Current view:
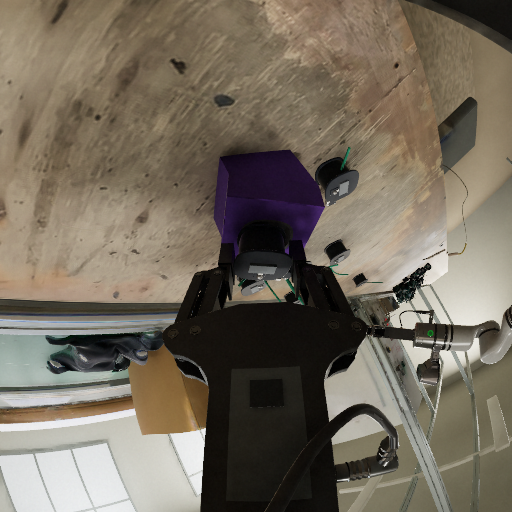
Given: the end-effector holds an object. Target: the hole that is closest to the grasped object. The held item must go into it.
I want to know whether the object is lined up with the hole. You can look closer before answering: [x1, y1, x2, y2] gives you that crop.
[200, 200, 320, 320]
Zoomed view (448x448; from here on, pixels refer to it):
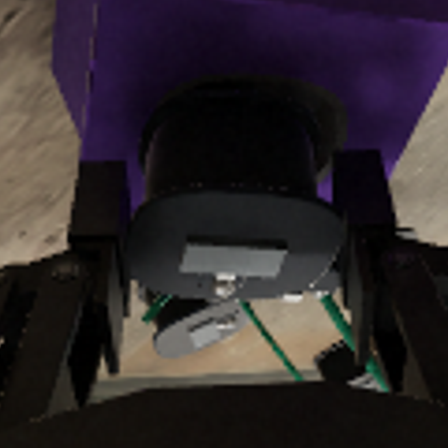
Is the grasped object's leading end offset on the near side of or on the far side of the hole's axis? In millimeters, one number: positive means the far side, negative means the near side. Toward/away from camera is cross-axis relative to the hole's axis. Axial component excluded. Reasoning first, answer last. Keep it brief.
Leading end at (228,145), hole at (246,142)
Gap along the axis ≈ 2.1 mm
Pushed straight in, it lands at (227,136)
Its miss has a component of 7.2 px to the near side
Scale that way ≈ 3.58 px/mm
Offset = 7.2 / 3.58 = 2.0 mm
So: -2.0
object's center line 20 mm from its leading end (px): (231,244)
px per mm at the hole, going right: 5.6
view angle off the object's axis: 54°
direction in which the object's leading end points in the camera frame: [-0.02, -0.85, 0.53]
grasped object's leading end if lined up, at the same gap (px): (246,151)
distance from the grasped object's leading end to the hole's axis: 3.7 mm
